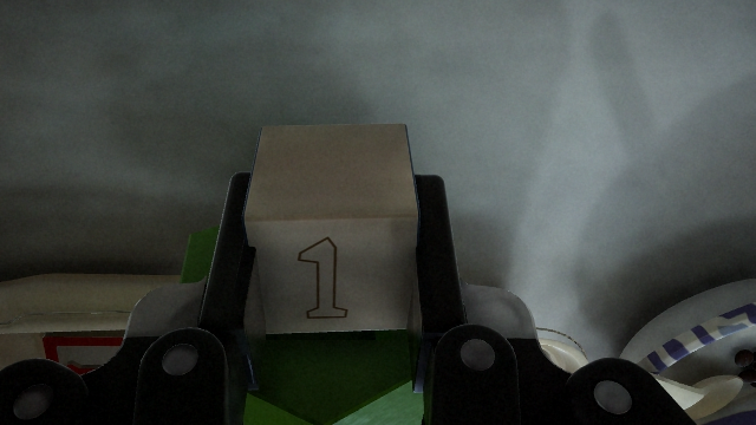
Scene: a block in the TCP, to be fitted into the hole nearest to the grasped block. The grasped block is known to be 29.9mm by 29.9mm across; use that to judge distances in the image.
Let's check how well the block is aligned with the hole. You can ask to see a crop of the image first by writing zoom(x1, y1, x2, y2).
zoom(180, 60, 540, 420)
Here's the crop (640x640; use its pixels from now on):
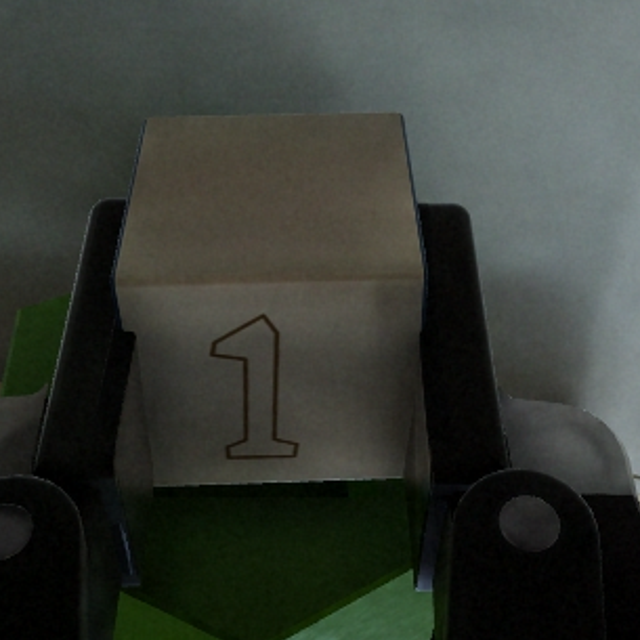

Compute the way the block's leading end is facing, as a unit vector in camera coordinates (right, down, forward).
[0.00, 0.78, 0.63]

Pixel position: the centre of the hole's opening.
[246, 403]

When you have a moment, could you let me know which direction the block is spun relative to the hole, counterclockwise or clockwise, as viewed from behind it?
Clockwise

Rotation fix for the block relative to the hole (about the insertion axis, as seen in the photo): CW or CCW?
CCW

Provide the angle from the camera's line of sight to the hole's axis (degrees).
44

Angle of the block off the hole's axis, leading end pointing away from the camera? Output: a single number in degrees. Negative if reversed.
1

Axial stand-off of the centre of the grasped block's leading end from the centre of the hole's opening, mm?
9.6 mm

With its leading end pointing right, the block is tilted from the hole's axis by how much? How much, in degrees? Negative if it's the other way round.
7

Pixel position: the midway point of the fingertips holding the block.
[280, 257]

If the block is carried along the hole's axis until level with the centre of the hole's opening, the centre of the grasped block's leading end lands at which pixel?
[277, 442]

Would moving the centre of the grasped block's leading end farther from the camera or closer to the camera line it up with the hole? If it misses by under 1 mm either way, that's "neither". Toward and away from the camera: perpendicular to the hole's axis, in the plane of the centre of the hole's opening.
farther

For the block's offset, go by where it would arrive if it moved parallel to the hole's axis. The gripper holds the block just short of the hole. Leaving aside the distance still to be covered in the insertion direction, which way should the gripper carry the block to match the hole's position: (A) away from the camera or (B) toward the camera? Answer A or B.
A

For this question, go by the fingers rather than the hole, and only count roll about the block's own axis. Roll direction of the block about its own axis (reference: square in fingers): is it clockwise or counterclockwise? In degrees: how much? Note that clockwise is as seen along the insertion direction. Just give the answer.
0 degrees

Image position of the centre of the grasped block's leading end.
[283, 389]
